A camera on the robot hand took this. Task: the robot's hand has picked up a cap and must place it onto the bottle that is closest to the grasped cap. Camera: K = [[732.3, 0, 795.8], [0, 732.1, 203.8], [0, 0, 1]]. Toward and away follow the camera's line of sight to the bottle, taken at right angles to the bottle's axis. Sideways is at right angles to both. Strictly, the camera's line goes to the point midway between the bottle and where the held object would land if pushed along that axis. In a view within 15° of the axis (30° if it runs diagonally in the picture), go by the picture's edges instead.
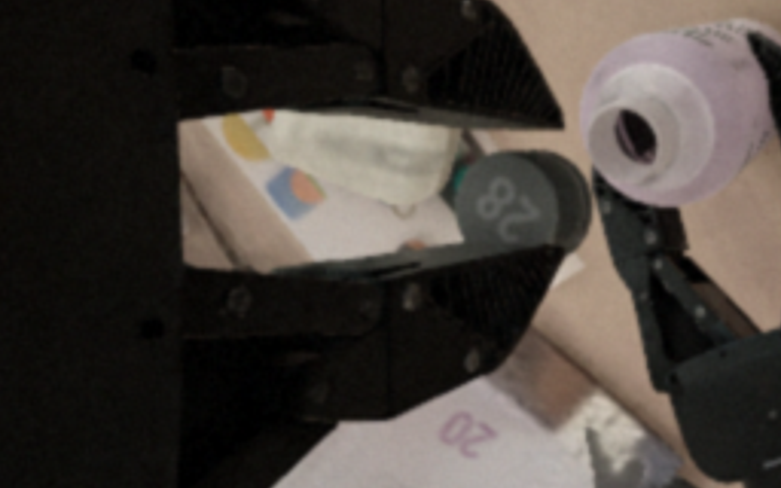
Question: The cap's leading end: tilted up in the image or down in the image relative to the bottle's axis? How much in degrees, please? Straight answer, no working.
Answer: Down, 14°

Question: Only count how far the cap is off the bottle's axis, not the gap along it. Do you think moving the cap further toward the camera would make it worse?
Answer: No

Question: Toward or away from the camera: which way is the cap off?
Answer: Away from the camera
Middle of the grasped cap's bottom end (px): [542, 206]
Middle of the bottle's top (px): [623, 144]
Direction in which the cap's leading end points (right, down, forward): [0.20, -0.04, 0.98]
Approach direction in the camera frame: [0.15, -0.28, 0.95]
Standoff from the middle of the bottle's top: 30.9 mm
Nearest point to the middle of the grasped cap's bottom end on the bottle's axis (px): [580, 167]
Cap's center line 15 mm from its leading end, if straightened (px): [513, 223]
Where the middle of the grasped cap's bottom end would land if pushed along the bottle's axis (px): [589, 179]
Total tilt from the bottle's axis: 14°
